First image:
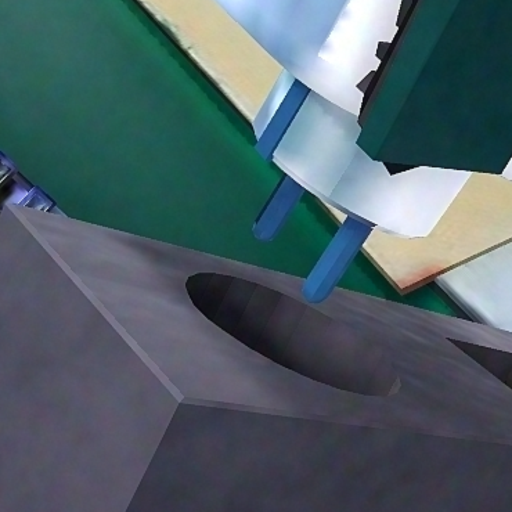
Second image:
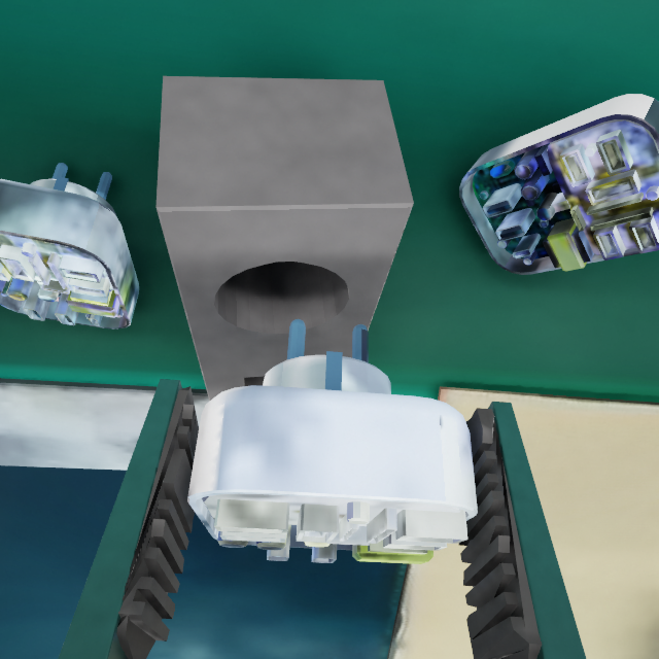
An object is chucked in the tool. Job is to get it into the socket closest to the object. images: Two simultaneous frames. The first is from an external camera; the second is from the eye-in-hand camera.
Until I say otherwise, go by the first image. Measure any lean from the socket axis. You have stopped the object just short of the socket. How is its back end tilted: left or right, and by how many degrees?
Right, 6°
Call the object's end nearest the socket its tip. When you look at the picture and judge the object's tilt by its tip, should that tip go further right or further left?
The tip should go further right.
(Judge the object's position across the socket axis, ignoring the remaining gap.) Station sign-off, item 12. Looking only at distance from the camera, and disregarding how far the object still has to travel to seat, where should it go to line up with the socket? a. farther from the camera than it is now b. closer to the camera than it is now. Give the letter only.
b
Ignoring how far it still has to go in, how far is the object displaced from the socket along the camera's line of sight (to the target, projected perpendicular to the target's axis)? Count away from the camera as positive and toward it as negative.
+12.6 mm
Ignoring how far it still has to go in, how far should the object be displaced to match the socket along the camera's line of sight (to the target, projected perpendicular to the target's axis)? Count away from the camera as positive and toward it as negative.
-12.6 mm
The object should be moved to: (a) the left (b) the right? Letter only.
b
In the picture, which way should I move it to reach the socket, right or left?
right
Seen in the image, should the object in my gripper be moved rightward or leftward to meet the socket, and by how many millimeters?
Rightward, 6.7 mm
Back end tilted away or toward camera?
toward
